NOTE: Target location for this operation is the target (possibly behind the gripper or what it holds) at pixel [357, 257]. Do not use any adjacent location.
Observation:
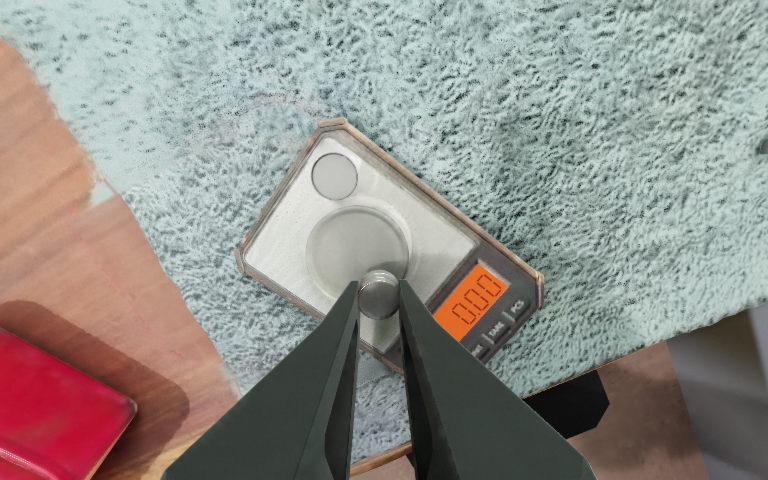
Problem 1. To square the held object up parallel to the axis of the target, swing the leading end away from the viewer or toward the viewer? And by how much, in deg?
Away, 3°
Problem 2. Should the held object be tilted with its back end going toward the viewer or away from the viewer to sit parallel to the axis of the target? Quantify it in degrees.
Toward, 3°
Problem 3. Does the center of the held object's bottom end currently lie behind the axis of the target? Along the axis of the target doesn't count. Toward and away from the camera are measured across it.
Yes
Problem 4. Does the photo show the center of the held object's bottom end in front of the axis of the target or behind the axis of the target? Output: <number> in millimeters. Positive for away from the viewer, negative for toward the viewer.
9.1
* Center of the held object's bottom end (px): [379, 288]
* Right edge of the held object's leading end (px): [399, 290]
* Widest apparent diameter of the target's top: 104 px
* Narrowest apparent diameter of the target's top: 99 px
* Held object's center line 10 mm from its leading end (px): [378, 299]
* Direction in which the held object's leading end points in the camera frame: [-0.01, -0.28, 0.96]
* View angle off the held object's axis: 26°
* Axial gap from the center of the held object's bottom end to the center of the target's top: 8.9 mm
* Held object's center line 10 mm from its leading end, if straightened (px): [378, 298]
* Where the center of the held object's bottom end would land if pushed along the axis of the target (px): [379, 280]
